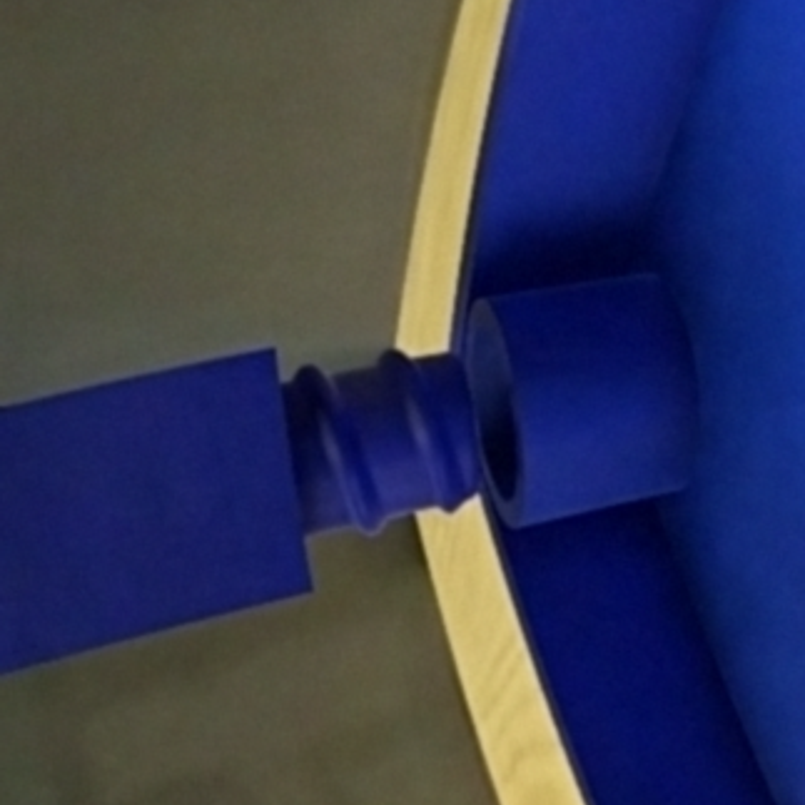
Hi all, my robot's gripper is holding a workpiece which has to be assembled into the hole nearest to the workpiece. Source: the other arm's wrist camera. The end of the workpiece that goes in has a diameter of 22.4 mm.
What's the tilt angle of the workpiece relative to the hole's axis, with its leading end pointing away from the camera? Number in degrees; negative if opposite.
-2
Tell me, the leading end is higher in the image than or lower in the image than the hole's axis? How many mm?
0.7 mm lower
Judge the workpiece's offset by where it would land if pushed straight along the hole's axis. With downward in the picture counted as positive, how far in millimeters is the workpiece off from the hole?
+0.7 mm
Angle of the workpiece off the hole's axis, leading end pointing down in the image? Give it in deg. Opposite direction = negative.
1
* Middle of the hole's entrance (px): (493, 414)
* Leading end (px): (464, 425)
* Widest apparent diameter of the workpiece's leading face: 151 px
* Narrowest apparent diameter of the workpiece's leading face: 22 px
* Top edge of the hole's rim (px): (480, 324)
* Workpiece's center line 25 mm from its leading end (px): (289, 461)
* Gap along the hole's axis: 4.7 mm
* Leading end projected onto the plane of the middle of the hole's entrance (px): (496, 418)
